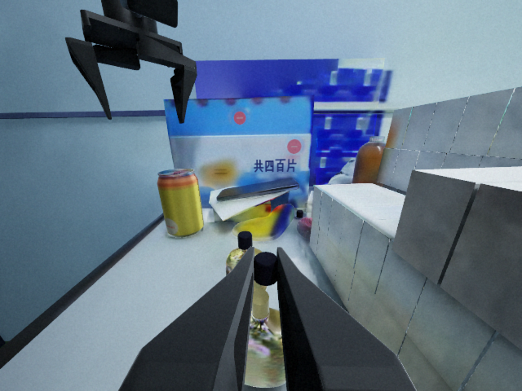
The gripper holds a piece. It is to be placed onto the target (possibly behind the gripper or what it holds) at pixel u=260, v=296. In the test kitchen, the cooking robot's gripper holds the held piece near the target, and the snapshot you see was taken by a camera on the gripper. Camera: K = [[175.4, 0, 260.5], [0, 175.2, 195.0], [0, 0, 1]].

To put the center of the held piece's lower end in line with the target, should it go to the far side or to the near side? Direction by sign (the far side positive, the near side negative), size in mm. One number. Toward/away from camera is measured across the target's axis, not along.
-2.4
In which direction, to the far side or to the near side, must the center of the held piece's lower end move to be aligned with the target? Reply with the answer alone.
near side
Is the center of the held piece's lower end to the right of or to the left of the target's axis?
right
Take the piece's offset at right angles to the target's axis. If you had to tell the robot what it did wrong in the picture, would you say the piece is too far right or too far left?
I'd say it's too far right.
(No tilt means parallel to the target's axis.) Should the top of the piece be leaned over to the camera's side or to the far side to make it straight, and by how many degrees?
To the camera's side, 4 degrees.
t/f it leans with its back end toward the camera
false
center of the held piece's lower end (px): (265, 277)
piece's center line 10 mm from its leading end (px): (265, 263)
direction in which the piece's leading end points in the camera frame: [0.00, 0.97, 0.24]
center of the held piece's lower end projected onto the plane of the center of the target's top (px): (266, 293)
